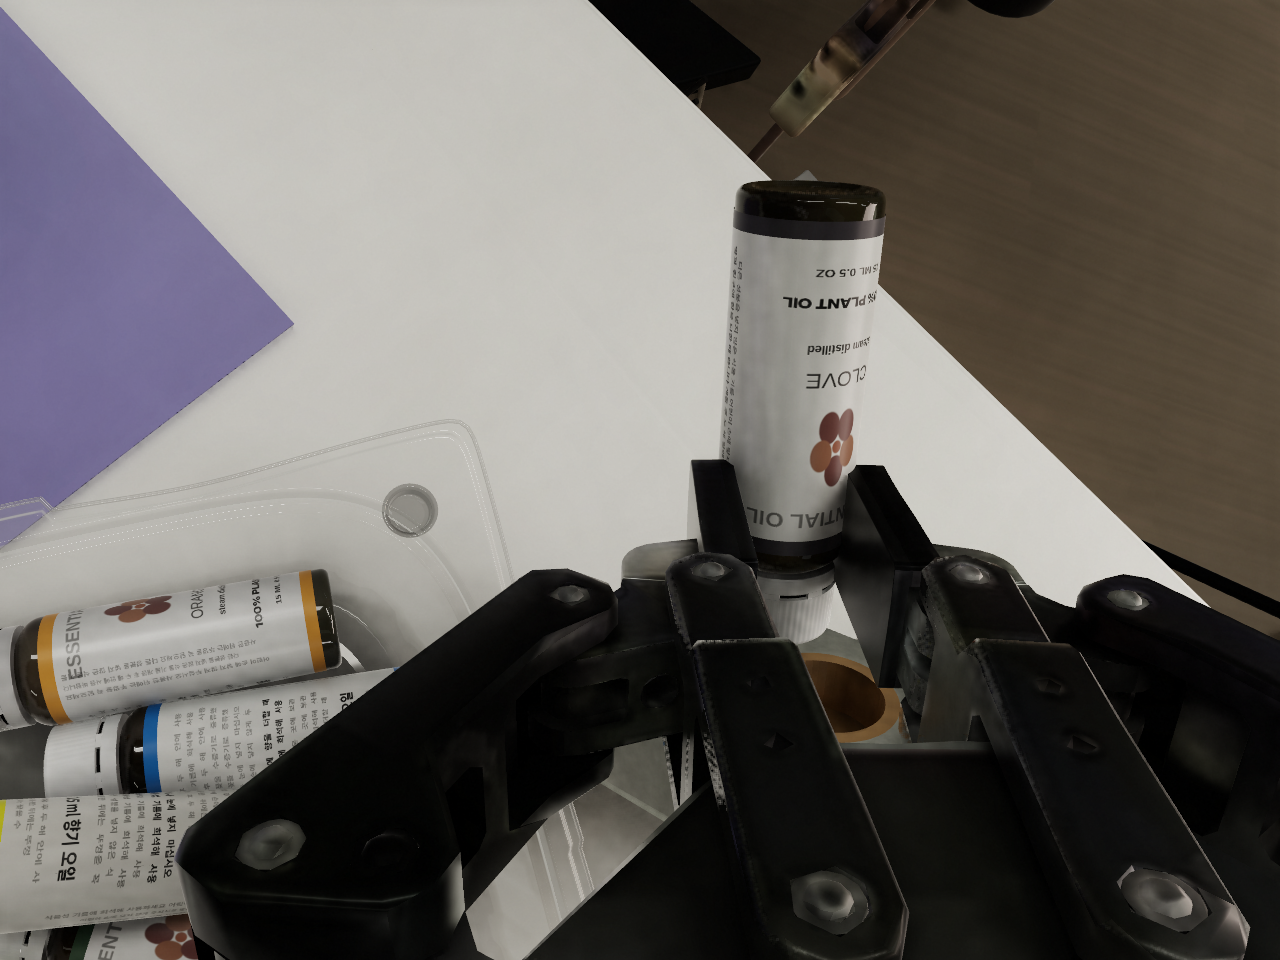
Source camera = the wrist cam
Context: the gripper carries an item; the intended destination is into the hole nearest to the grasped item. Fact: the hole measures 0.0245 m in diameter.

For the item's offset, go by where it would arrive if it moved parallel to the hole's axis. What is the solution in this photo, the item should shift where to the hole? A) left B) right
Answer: B

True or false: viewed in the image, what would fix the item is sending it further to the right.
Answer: True

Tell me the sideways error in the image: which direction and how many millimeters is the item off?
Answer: Left, 12 mm

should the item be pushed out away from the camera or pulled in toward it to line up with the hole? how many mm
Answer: pushed out away from the camera, 10 mm

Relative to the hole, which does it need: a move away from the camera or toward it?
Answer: away

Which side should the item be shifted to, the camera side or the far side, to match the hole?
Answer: The far side, 10 mm.
